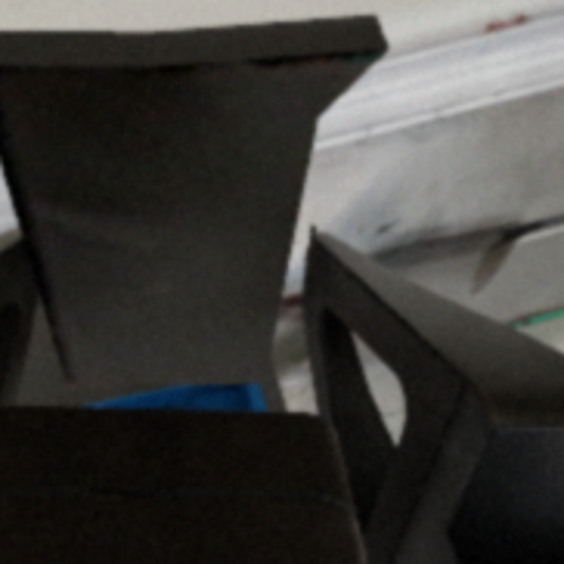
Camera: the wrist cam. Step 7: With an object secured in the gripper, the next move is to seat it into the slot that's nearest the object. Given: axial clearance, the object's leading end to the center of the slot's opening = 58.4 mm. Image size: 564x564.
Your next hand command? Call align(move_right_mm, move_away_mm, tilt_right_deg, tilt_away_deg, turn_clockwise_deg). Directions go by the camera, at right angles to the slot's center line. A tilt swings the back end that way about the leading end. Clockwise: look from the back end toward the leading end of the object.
align(-1.3, 11.4, -1, -4, -11)
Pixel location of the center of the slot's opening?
[169, 411]
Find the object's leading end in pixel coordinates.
[166, 369]
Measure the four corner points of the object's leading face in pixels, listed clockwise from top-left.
[72, 355], [262, 350], [265, 383], [67, 388]
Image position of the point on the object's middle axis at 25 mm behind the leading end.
[159, 316]
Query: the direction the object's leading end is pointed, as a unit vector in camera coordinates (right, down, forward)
[0.03, 0.67, 0.74]
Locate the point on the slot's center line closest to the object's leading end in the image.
[155, 332]
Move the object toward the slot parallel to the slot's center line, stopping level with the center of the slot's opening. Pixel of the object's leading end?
[178, 442]
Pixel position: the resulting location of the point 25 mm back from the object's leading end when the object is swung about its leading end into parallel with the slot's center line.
[159, 323]
